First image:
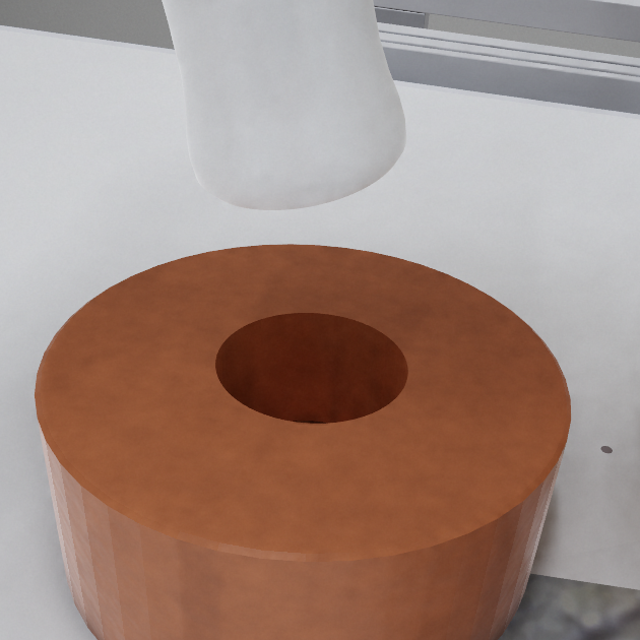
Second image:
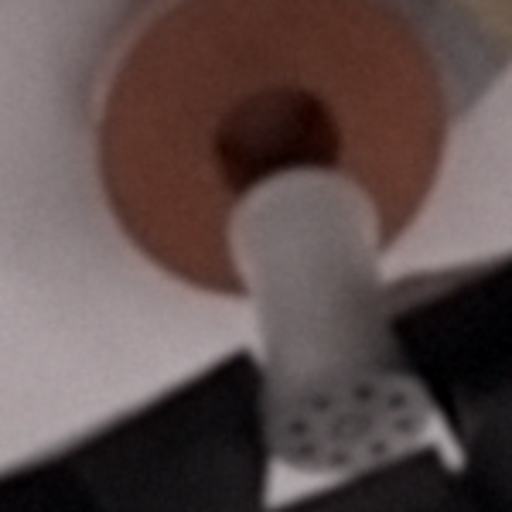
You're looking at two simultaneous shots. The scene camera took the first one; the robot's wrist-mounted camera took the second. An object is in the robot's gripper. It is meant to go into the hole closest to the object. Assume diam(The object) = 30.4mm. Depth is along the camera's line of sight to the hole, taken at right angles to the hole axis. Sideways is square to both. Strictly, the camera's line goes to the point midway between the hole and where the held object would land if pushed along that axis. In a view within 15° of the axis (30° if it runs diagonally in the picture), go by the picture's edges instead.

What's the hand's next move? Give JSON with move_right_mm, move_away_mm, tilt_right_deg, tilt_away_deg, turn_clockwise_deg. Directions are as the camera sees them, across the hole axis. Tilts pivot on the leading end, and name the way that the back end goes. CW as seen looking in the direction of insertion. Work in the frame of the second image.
{"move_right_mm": 2.5, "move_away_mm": -1.6, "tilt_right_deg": 8, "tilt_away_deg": -12, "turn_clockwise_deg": 0}
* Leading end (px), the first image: (302, 158)
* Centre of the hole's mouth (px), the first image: (313, 363)
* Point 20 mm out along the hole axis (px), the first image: (318, 256)
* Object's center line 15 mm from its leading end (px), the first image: (280, 54)
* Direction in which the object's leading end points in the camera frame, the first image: [0.12, 0.73, 0.67]
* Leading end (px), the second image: (301, 222)
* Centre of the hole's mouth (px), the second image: (278, 147)
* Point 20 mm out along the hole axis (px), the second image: (294, 181)
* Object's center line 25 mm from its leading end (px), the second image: (321, 306)
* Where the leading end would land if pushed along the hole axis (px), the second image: (271, 157)
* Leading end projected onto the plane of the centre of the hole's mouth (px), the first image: (294, 362)
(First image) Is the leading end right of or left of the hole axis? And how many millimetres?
3.0 mm left
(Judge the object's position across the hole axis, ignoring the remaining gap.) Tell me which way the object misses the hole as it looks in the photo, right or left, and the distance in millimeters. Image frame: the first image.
Left, 3.0 millimeters
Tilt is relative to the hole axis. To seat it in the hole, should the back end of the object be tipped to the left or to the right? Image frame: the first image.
right
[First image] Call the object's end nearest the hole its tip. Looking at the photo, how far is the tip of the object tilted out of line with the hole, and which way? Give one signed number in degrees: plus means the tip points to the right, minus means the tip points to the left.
13°
